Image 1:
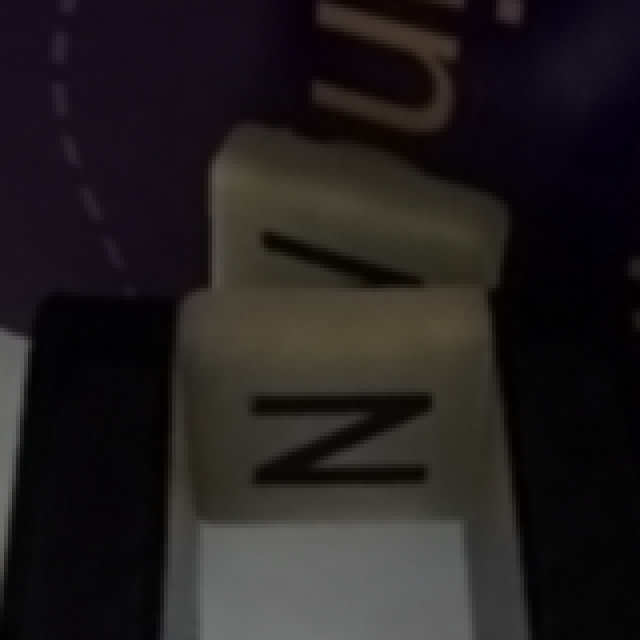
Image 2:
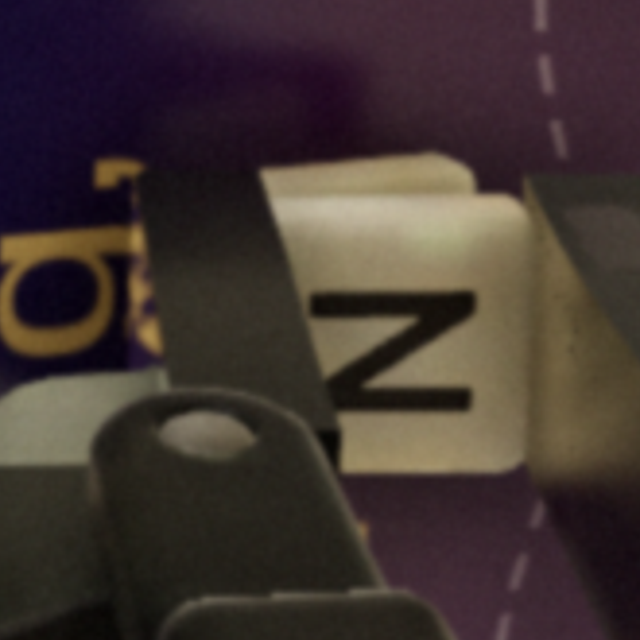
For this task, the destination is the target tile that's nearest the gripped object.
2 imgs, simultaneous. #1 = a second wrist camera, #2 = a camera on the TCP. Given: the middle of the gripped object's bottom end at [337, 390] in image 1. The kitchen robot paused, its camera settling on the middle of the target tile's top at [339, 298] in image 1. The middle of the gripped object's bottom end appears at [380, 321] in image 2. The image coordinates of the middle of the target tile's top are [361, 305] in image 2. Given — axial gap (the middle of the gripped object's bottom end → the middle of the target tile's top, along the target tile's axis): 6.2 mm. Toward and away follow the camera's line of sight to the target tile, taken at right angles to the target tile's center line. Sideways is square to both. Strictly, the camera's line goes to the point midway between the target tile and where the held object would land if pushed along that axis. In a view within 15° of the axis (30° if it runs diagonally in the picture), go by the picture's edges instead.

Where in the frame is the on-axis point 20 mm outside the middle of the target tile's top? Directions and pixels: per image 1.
[219, 537]

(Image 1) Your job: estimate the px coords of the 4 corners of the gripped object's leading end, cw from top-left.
[178, 285], [497, 282], [476, 477], [194, 481]

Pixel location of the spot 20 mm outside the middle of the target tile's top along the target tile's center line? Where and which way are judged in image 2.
[522, 408]

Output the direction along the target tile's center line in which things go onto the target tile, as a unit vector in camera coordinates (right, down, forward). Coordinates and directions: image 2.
[-0.34, -0.15, 0.93]

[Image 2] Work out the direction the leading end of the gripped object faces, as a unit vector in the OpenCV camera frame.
[0.03, -0.26, 0.97]

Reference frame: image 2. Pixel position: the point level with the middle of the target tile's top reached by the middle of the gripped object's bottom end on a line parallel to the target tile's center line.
[335, 292]

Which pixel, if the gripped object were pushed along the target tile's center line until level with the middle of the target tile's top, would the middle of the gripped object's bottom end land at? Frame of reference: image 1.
[370, 320]

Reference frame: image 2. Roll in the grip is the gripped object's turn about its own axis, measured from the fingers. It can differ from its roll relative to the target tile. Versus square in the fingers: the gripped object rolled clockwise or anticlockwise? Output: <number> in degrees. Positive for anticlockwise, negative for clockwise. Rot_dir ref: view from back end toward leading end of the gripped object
1.0

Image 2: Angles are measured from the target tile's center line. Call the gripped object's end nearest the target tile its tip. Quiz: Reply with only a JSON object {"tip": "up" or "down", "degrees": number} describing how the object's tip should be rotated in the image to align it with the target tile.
{"tip": "down", "degrees": 17.0}

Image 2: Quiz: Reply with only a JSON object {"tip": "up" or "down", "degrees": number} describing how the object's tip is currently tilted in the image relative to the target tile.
{"tip": "up", "degrees": 17.0}

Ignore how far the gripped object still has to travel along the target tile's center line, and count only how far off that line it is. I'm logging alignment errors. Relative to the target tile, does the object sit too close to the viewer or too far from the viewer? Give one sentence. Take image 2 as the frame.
It sits too close to the viewer.

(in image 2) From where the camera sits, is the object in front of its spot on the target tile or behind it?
in front

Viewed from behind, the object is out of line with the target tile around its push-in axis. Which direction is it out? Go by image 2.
Counterclockwise

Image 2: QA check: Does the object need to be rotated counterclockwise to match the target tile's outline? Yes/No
No

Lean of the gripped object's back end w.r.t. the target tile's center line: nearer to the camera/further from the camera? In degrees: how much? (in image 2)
nearer, 15.0 degrees

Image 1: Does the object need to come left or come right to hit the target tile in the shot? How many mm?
Left, 2.5 mm

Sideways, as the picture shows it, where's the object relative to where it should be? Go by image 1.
Too far right
